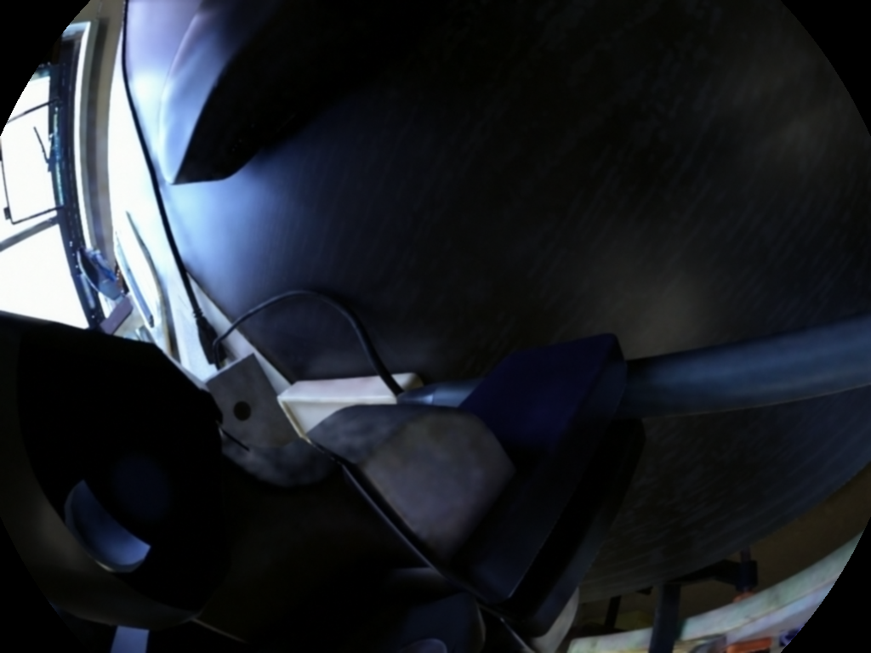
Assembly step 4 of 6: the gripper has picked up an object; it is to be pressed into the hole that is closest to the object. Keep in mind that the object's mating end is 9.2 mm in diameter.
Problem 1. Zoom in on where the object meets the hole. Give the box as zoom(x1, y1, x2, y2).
zoom(140, 240, 540, 640)
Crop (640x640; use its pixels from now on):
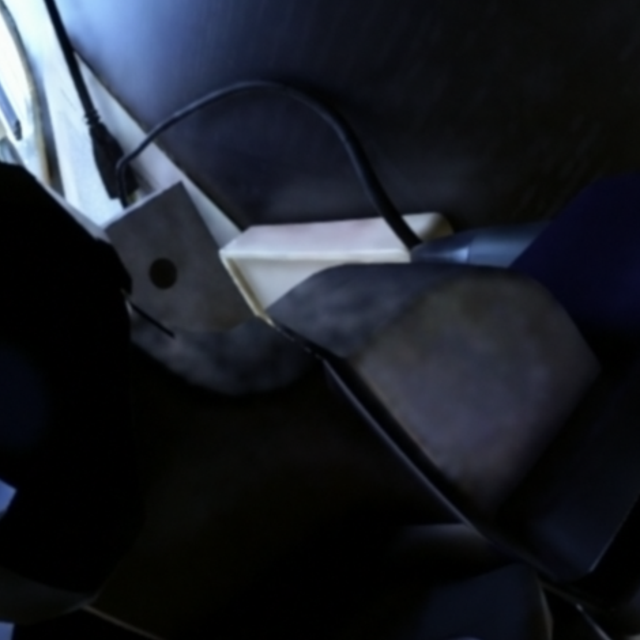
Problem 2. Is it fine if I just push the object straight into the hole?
Not yet. Swing the object's tail end 3° toward the top of the picture and 15° to the far side, pivoting on its leading end. Then push it straight in.
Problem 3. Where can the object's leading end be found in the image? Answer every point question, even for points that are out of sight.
(418, 256)
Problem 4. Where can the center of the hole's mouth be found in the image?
(163, 273)
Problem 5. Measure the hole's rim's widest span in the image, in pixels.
32 px
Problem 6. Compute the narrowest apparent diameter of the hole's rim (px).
28 px
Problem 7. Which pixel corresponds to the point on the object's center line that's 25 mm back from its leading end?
(506, 256)
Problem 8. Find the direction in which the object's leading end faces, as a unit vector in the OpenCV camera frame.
[-0.60, 0.19, 0.78]
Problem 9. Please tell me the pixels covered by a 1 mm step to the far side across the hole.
2.2
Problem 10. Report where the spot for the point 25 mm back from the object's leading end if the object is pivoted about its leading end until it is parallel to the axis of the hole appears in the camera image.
(533, 243)
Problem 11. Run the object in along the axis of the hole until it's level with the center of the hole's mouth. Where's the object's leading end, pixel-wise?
(163, 272)
